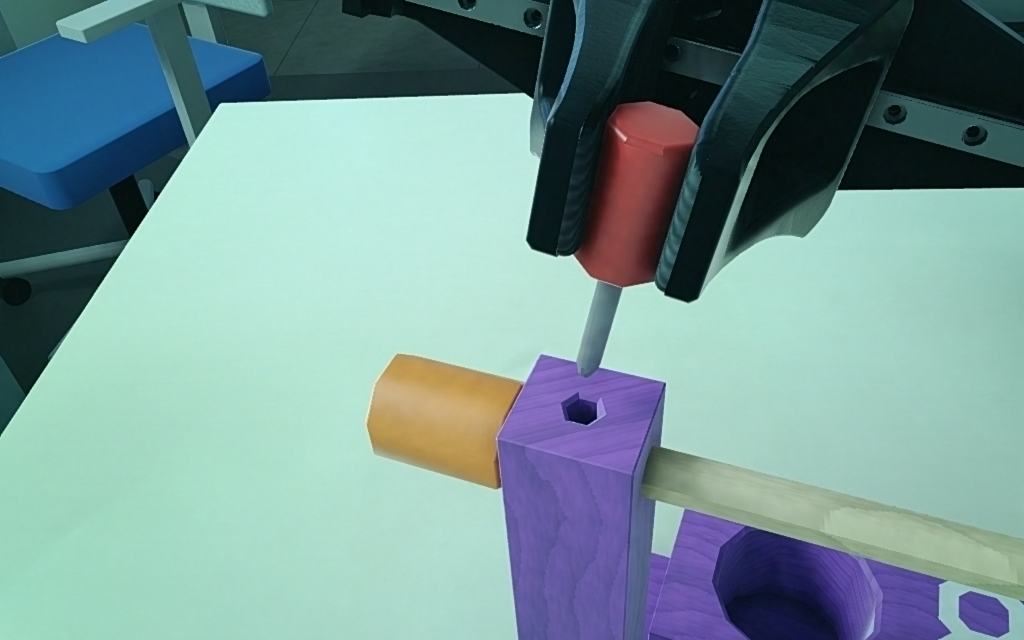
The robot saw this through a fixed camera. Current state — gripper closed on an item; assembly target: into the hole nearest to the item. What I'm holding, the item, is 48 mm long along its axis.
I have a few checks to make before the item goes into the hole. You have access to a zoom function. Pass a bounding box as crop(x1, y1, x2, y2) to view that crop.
crop(430, 180, 700, 450)
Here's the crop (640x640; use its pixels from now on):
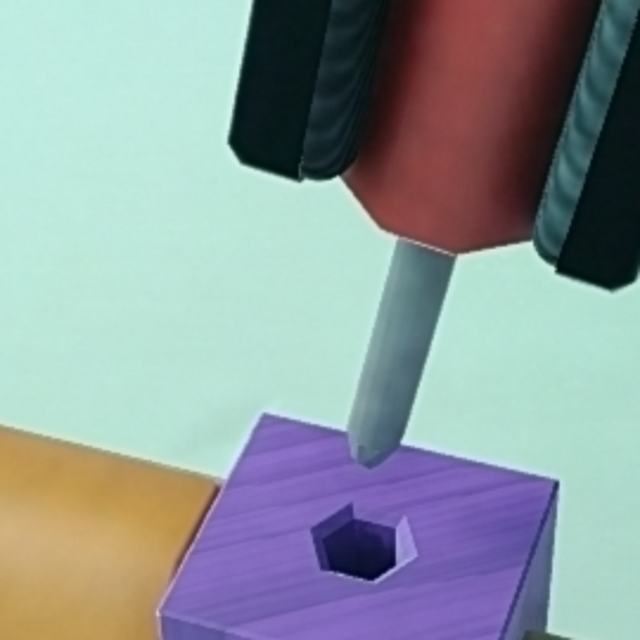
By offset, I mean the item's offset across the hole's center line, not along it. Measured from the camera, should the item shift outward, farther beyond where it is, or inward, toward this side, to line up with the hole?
Inward
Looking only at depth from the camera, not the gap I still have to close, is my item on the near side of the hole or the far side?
It's on the far side.
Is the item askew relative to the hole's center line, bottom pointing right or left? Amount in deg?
left, 11.5°
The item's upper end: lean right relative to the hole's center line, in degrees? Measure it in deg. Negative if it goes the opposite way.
11.5
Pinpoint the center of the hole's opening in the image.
(363, 542)
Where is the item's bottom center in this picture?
(367, 459)
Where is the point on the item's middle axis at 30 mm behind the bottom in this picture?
(463, 121)
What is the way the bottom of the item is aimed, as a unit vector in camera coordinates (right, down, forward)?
[-0.14, 0.75, 0.65]
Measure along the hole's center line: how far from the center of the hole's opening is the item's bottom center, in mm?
6 mm
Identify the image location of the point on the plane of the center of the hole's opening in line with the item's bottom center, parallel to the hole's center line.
(367, 517)
